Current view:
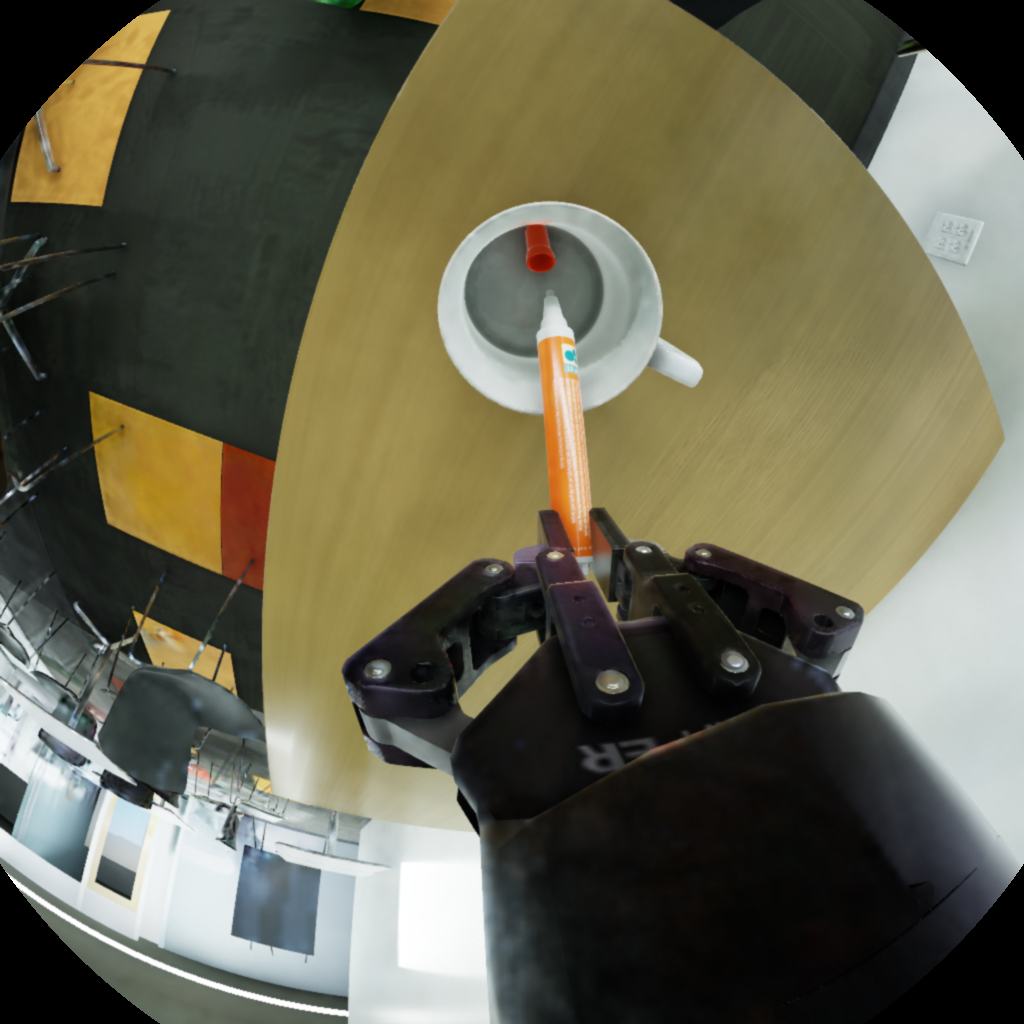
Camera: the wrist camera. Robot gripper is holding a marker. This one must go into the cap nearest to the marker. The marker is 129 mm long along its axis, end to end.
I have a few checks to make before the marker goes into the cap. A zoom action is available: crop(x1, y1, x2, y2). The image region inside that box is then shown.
crop(460, 160, 630, 330)
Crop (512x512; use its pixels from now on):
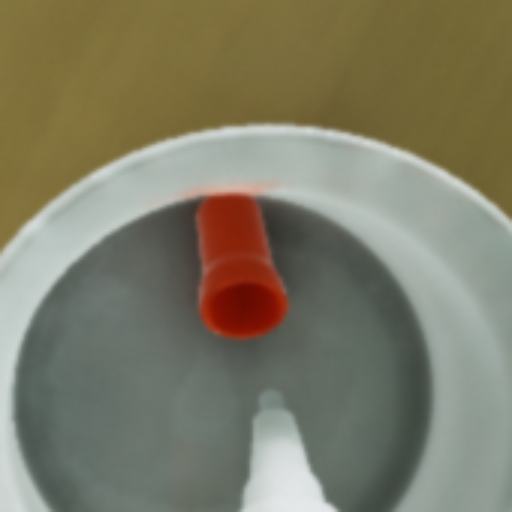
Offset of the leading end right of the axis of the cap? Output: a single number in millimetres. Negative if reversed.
2.1
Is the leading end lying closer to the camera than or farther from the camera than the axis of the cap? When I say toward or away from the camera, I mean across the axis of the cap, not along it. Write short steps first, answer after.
Leading end at [270, 393], cap at [244, 308]
Gap along the axis ≈ 29.6 mm
Pushed straight in, it lands at [250, 272]
Its miss has a component of 35.3 px closer to the camera
Scale that way ≈ 4.07 px/mm
Offset = 35.3 / 4.07 = 8.7 mm
Final answer: closer
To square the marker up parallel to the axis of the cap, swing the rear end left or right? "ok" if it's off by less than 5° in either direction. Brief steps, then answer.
Leading end at [270, 393]
20 mm back along its center line: [283, 498]
If it were straight, that would be at [285, 490]
The difference has a component of 3.6 px left
At about 6.74 px/mm, that's 3.6 / 6.74 = 0.5 mm
Its rear end leans asin(0.5 / 20) = 1° that way, so its leading end points right
Final answer: ok
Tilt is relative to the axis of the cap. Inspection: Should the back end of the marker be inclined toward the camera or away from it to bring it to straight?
The back end should be inclined 6° toward the camera.
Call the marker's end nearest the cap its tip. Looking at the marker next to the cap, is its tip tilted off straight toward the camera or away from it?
Its tip is tilted off toward the camera.
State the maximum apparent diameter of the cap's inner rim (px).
73 px
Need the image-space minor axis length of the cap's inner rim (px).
50 px
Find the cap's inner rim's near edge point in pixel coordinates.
[240, 283]
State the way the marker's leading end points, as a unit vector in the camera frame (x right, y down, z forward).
[-0.06, -0.99, 0.12]
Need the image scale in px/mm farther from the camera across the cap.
4.0
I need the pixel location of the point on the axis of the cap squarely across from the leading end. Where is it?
[262, 430]
